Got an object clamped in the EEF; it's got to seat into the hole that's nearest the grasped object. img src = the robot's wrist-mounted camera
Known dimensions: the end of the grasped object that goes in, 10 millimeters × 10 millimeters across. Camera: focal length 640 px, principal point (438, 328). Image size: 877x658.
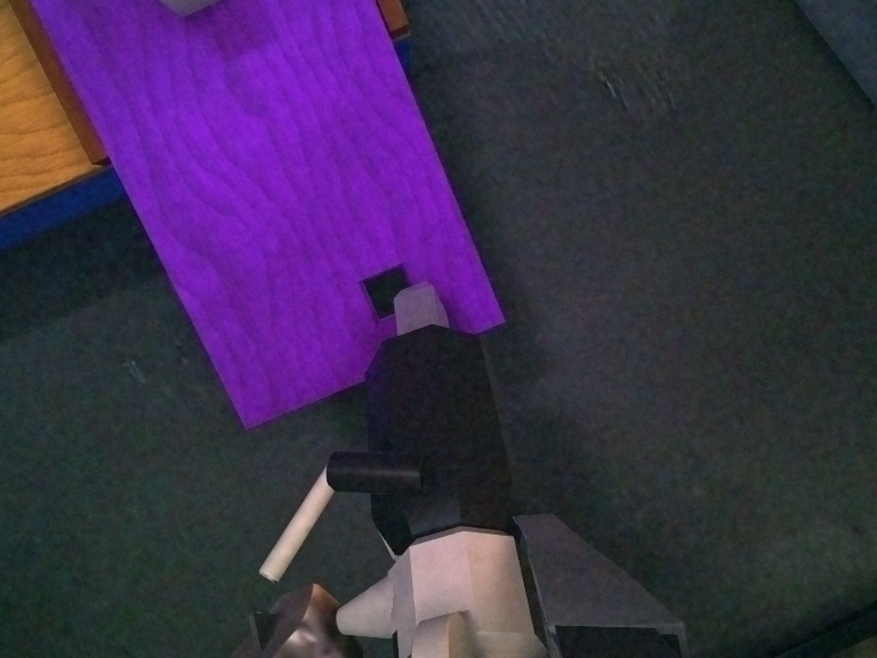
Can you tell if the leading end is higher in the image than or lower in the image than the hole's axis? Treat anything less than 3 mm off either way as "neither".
neither

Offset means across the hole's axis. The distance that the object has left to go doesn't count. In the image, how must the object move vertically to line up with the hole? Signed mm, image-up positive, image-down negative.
-0.8 mm

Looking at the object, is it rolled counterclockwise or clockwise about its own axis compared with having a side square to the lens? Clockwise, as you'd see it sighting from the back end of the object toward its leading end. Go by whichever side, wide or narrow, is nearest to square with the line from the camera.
counterclockwise

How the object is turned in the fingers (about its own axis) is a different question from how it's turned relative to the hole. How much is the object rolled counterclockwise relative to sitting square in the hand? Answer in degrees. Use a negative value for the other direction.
0

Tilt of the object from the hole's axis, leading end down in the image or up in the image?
up

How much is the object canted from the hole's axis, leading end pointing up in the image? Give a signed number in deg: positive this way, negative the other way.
+35

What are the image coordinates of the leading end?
(418, 295)

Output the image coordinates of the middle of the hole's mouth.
(389, 295)

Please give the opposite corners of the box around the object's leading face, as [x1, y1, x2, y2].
[396, 277, 439, 311]

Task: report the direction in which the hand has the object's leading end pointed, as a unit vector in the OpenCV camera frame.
[-0.12, -0.71, 0.70]

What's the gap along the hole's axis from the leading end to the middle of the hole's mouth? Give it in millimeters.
Can't tell exactly when looking along the axis: roughly 0 to 16 mm. A side view would settle it.

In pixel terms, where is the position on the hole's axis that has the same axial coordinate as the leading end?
(388, 298)

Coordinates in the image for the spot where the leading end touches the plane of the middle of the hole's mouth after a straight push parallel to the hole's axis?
(418, 291)
